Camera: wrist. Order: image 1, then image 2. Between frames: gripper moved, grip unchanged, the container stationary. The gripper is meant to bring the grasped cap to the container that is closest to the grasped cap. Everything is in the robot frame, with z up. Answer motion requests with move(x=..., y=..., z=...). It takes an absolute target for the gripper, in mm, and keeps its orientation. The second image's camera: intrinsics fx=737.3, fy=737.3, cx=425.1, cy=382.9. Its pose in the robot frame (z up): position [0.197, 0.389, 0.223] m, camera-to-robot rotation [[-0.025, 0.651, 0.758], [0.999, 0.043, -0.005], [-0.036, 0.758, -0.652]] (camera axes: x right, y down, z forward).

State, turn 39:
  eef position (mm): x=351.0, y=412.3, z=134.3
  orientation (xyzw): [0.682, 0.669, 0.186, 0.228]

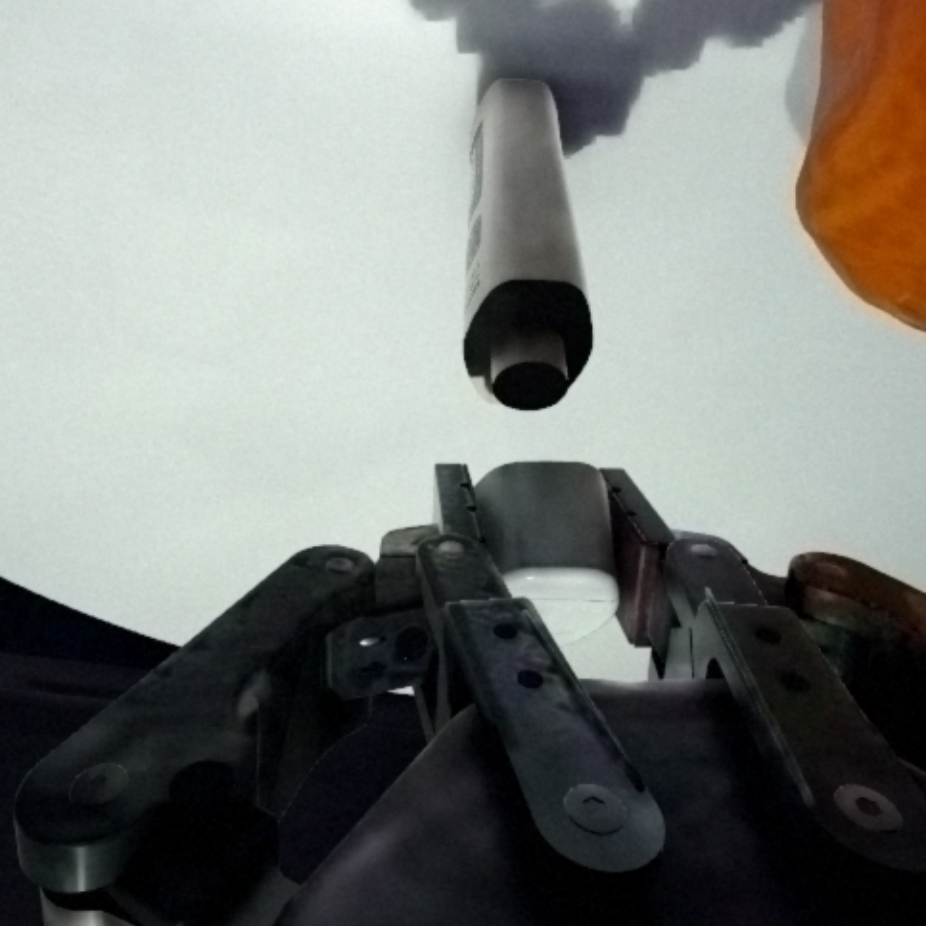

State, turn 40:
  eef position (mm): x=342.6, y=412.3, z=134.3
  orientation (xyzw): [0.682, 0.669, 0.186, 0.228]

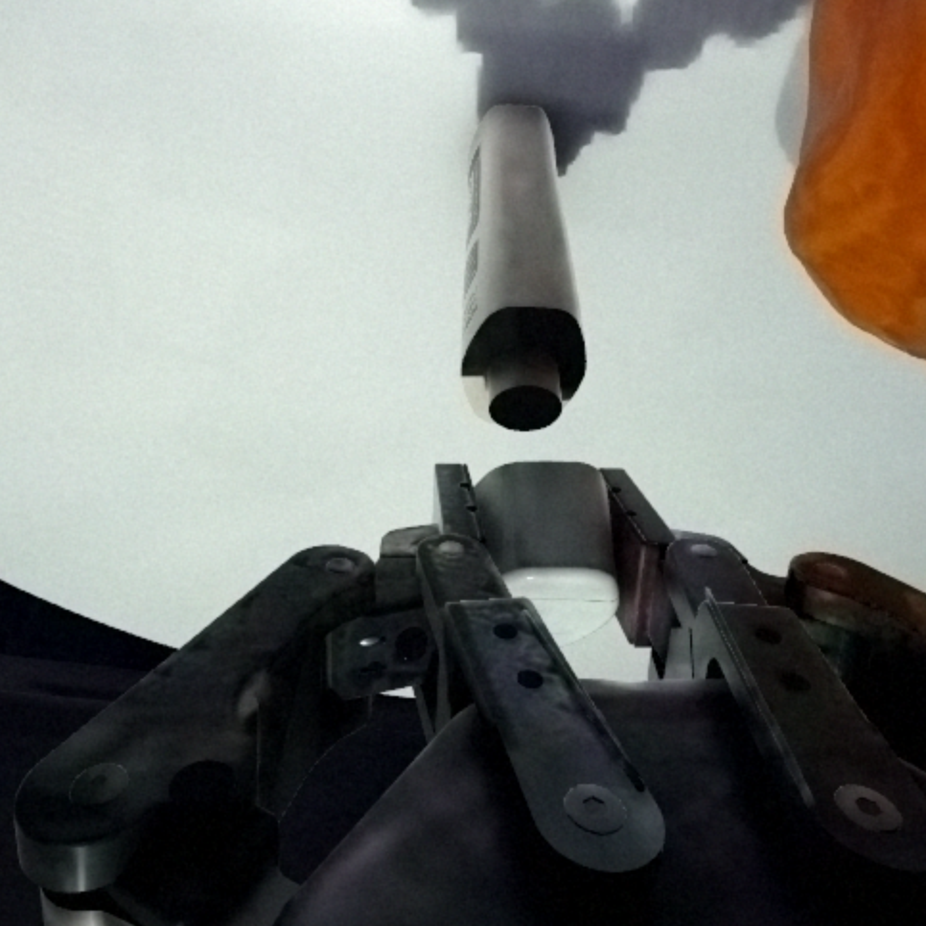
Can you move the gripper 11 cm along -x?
move(x=232.6, y=412.3, z=134.3)
